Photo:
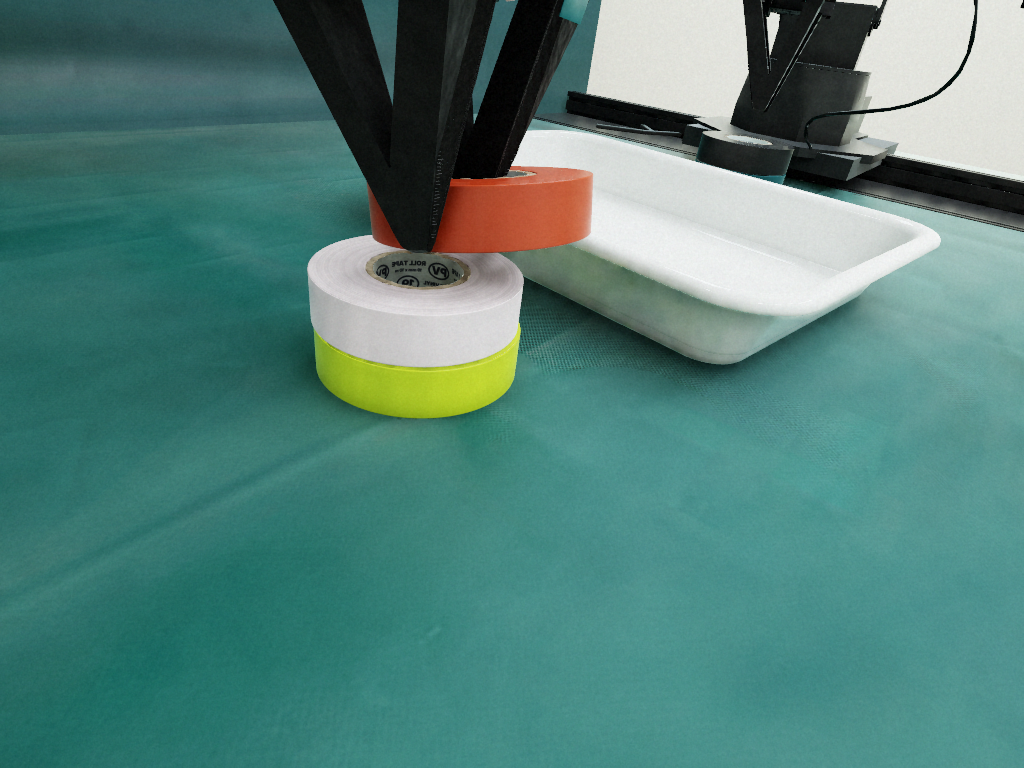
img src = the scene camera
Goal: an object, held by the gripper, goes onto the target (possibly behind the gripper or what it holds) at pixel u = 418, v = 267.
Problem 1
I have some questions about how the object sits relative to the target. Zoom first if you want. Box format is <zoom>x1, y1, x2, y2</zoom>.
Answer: <zoom>230, 10, 780, 560</zoom>
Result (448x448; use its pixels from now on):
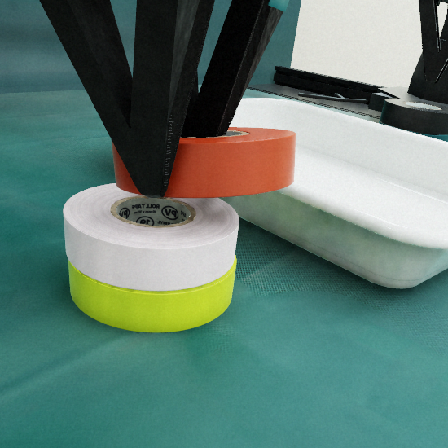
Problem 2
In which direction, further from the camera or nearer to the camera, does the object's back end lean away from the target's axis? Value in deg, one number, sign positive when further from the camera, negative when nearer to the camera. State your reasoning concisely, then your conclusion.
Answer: Bottom at (205, 180)
10 mm back along its center line: (204, 156)
If it were straight, that would be at (207, 157)
The difference has a component of 0.9 px further from the camera
At about 0.66 px/mm, that's 0.9 / 0.66 = 1.4 mm
Its back end leans asin(1.4 / 10) = 8° that way, so its bottom points nearer to the camera
So: 8
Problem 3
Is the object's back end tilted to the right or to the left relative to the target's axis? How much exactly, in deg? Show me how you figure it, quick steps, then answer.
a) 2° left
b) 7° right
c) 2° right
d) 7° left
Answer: Bottom at (205, 180)
10 mm back along its center line: (204, 156)
If it were straight, that would be at (207, 157)
The difference has a component of 2.8 px to the left
At about 2.4 px/mm, that's 2.8 / 2.4 = 1.2 mm
Its back end leans asin(1.2 / 10) = 7° that way, so its bottom points to the right
So: d
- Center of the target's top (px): (153, 210)
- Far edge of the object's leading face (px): (204, 167)
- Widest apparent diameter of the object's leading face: 177 px
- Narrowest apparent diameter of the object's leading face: 31 px
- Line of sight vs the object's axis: 81°
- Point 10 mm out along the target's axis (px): (154, 187)
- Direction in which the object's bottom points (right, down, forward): [0.01, 0.91, 0.40]
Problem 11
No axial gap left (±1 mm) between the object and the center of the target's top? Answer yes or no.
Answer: No
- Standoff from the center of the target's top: 15.5 mm
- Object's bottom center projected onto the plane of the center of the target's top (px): (202, 214)
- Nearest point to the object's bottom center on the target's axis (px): (154, 175)
